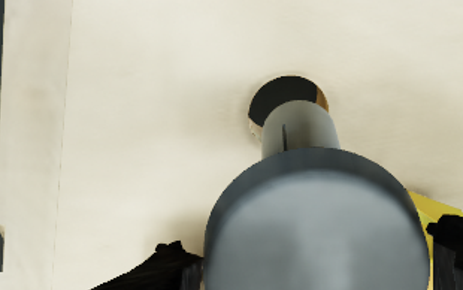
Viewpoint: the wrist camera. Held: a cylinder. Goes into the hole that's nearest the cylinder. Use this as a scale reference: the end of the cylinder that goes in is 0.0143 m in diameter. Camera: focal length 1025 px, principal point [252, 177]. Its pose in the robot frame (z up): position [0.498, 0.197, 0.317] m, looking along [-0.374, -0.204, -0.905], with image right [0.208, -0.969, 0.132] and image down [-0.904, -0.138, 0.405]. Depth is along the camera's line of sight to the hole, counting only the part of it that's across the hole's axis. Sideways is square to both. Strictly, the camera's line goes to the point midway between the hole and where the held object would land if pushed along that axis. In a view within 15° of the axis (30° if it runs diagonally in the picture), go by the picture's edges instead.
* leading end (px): [298, 134]
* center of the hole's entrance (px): [288, 114]
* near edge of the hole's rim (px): [272, 79]
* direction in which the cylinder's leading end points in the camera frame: [-0.01, -0.41, 0.91]
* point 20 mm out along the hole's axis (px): [306, 152]
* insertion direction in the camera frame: [-0.13, -0.41, 0.90]
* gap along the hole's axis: 11.3 mm
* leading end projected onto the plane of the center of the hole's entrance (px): [289, 113]
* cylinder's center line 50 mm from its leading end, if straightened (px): [358, 260]
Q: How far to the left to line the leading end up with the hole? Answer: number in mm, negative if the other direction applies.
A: 0.1
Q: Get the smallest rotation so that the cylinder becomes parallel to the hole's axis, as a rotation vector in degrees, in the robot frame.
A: [7, 2, 0]
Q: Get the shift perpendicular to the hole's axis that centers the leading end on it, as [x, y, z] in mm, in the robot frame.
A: [-0.1, 0.1, 0.0]
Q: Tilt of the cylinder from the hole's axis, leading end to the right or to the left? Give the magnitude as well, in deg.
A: right, 7°
